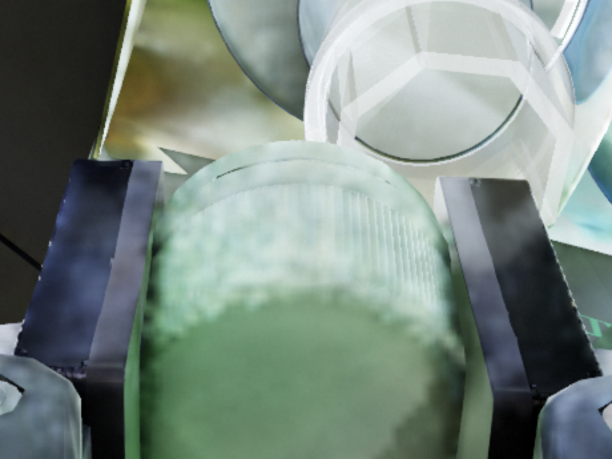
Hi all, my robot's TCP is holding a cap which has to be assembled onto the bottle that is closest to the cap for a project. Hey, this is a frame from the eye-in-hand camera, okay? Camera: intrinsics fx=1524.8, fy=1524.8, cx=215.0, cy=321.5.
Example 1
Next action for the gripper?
Tilt the cap's tail end 5° towards the camera, pivoting on its leading end. Shift the cap 13.7 mm right and 4.9 mm towards the camera. Then slide it straight on.
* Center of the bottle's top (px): (450, 166)
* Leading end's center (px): (295, 275)
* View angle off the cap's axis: 32°
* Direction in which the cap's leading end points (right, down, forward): [0.03, -0.56, 0.83]
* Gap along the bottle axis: 6.9 mm
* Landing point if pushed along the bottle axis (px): (295, 239)
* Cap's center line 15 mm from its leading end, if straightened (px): (296, 367)
